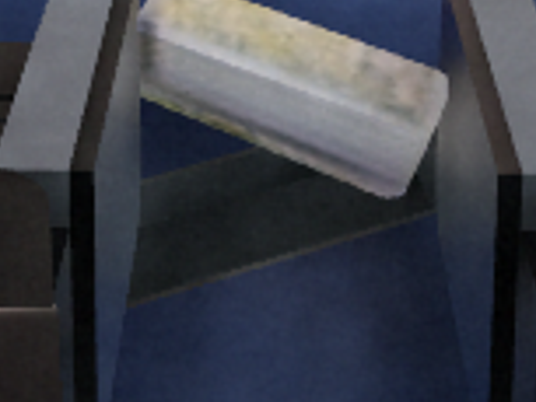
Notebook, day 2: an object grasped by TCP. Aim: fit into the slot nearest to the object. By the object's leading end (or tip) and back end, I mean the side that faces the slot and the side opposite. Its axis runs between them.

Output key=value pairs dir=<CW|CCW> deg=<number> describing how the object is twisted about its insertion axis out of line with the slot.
dir=CW deg=44
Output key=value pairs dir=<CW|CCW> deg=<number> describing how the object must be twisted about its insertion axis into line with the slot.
dir=CCW deg=44
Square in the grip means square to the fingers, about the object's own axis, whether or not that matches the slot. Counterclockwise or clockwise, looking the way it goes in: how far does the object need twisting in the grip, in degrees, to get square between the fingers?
counterclockwise, 24 degrees
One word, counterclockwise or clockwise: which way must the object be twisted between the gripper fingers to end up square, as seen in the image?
counterclockwise
